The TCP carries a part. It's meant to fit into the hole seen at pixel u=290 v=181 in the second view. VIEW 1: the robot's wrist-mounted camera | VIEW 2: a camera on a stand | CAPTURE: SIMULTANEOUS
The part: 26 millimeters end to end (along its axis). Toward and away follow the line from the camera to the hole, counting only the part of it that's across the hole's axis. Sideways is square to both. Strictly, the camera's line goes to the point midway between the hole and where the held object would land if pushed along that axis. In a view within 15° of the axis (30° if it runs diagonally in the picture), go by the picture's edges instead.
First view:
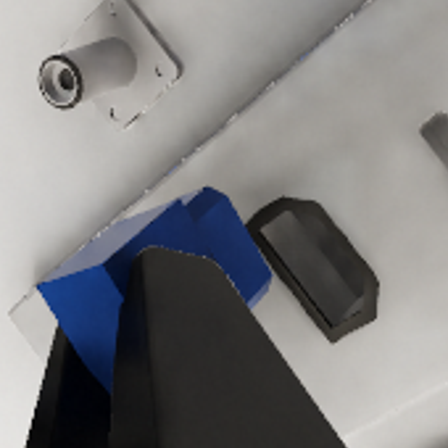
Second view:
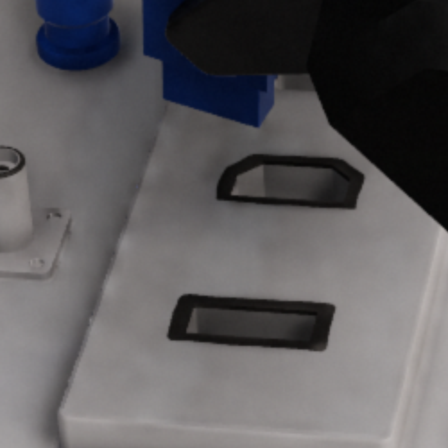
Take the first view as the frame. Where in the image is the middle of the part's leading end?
(227, 242)

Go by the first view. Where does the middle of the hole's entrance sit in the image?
(315, 265)

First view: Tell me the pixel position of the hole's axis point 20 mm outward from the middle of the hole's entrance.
(254, 324)

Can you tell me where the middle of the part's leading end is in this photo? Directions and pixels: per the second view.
(221, 97)

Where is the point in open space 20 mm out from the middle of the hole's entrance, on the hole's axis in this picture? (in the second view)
(284, 77)

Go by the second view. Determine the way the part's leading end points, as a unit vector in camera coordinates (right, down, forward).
[-0.01, 0.69, 0.72]

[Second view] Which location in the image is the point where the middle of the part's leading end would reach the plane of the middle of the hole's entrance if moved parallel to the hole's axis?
(226, 174)

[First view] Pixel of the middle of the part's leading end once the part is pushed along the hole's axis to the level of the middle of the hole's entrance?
(275, 205)

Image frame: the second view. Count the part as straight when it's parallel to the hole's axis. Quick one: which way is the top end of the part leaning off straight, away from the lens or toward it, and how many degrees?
Toward the lens, 8°

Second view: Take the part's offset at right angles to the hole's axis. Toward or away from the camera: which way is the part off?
Away from the camera

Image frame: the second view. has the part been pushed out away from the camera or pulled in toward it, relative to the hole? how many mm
pushed out away from the camera, 3.0 mm

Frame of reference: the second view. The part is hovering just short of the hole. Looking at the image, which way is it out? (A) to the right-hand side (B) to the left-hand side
B

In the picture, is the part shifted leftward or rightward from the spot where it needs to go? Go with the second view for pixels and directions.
It's shifted leftward.

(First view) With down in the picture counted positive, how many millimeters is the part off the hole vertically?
-10.4 mm

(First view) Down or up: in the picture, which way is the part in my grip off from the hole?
up
